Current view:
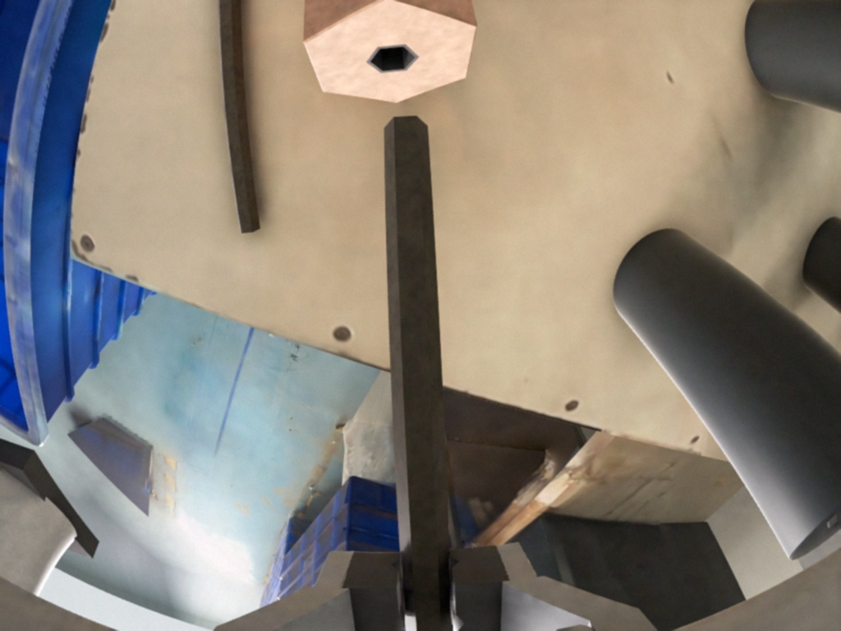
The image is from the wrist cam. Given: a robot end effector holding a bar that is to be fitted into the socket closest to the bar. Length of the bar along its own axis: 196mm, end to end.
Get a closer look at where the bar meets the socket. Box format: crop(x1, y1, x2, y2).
crop(270, 30, 560, 320)
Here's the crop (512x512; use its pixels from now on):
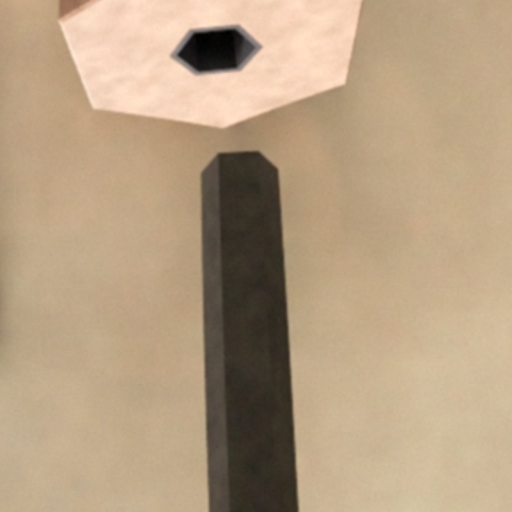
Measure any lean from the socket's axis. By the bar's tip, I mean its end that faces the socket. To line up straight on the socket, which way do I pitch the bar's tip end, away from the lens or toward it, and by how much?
Toward the lens, 7°
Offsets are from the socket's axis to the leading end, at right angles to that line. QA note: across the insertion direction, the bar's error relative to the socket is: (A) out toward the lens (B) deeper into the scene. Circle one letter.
A
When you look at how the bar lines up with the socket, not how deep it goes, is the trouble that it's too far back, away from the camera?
No
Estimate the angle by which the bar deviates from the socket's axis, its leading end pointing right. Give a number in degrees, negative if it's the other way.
3
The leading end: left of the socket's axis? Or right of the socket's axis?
Right
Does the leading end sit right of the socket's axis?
Yes
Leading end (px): (239, 170)
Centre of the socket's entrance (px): (216, 51)
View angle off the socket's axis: 53°
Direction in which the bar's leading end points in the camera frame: [-0.05, -0.99, 0.14]
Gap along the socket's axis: 24 mm
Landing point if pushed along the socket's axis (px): (224, 31)
